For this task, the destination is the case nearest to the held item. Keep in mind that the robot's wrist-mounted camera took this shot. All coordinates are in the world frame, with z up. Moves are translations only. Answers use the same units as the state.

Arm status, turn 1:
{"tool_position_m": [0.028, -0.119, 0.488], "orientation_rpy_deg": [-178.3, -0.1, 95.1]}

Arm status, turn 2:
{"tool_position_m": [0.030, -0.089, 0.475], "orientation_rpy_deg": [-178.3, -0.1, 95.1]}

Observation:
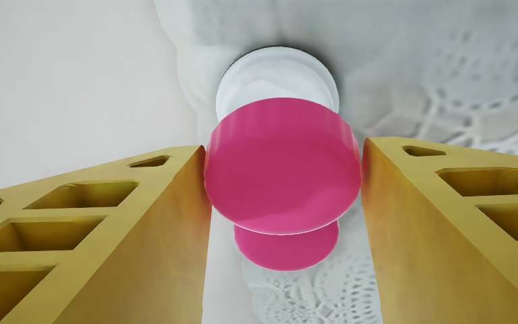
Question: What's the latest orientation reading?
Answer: [-178.3, -0.1, 95.1]
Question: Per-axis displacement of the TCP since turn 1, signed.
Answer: [0.002, 0.030, -0.013]
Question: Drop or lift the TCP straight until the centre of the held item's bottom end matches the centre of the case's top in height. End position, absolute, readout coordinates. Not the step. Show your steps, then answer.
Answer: Now at [0.030, -0.089, 0.475]
Move by [0.000, 0.000, -0.022]
x: 0.030 + 0.000 = 0.030
y: -0.089 + 0.000 = -0.089
z: 0.475 - 0.022 = 0.453
So: [0.030, -0.089, 0.453]
